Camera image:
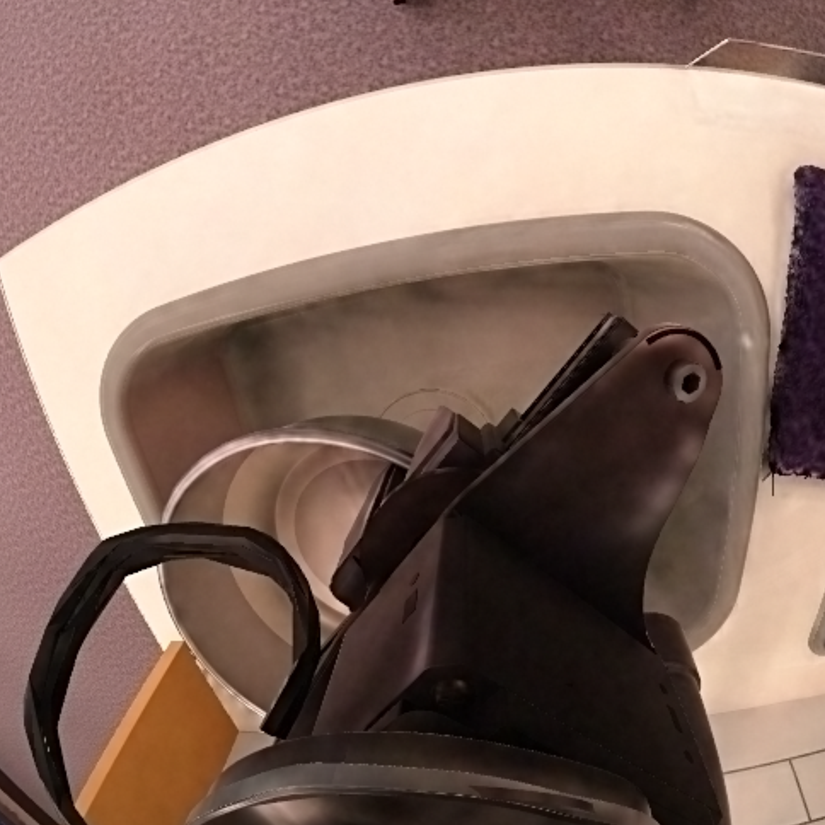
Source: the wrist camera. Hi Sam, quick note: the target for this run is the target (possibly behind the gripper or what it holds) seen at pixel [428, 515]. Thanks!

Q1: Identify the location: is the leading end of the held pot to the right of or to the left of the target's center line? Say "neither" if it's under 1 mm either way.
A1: left
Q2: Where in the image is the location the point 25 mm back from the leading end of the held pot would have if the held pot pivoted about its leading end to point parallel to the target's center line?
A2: [361, 584]
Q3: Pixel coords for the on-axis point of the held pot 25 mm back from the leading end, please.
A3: [355, 580]
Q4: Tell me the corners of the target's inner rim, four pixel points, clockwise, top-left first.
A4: [93, 360], [745, 248], [706, 651], [236, 675]
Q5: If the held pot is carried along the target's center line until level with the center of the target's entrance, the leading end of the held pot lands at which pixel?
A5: [378, 533]
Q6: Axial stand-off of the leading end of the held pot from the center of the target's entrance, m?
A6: 0.0043 m
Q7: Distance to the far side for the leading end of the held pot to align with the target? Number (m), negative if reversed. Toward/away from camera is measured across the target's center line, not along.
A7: -0.0130
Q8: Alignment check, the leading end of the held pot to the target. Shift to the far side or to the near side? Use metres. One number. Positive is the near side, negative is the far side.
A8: 0.0130
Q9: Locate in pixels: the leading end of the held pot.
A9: [375, 540]
